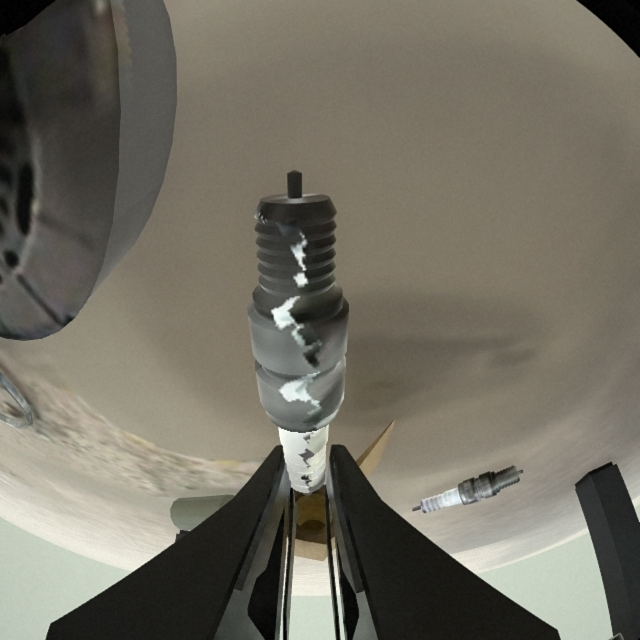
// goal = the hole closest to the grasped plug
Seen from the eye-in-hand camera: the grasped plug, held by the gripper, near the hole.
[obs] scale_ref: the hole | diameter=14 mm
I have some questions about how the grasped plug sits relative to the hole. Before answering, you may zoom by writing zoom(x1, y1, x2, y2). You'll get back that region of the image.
zoom(250, 390, 430, 570)
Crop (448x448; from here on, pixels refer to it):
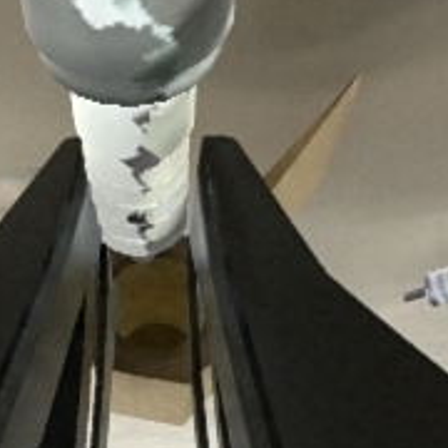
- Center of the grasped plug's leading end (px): (142, 252)
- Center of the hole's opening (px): (157, 303)
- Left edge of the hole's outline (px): (106, 303)
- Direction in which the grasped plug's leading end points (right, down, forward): [0.00, 0.86, 0.51]
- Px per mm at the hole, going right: 7.2
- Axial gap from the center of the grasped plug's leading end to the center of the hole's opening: 14.9 mm
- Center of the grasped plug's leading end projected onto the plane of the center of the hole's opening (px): (144, 286)
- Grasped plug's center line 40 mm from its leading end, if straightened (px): (134, 92)
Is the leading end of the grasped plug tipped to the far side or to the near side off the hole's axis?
Near side
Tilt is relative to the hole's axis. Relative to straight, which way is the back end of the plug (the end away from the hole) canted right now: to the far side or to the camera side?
Far side
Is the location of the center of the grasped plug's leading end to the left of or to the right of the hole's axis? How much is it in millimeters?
Left, 1.8 mm
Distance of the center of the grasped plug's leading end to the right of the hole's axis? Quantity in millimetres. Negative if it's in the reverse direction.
-1.8
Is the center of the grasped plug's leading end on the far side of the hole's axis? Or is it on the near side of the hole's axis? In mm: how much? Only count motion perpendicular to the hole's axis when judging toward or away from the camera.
Far side, 2.6 mm
